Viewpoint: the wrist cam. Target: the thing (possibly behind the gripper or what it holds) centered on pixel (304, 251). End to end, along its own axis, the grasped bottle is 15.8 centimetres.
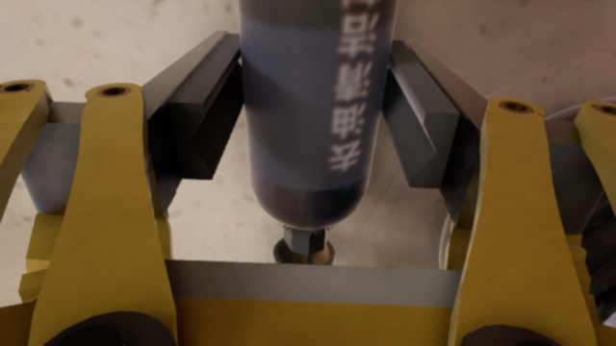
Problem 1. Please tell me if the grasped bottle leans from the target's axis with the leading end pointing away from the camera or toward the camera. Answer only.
Away

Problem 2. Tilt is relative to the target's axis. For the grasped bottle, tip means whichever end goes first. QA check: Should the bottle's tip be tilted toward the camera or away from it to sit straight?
The tip should be tilted 8° toward the camera.
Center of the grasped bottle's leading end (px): [306, 238]
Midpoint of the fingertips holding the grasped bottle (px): [313, 61]
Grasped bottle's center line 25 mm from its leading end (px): [308, 198]
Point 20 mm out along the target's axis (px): [305, 216]
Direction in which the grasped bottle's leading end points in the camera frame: [-0.04, 0.82, 0.58]
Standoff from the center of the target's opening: 7.3 mm
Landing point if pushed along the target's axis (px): [305, 251]
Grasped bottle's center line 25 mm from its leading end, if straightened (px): [308, 193]
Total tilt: 8 degrees
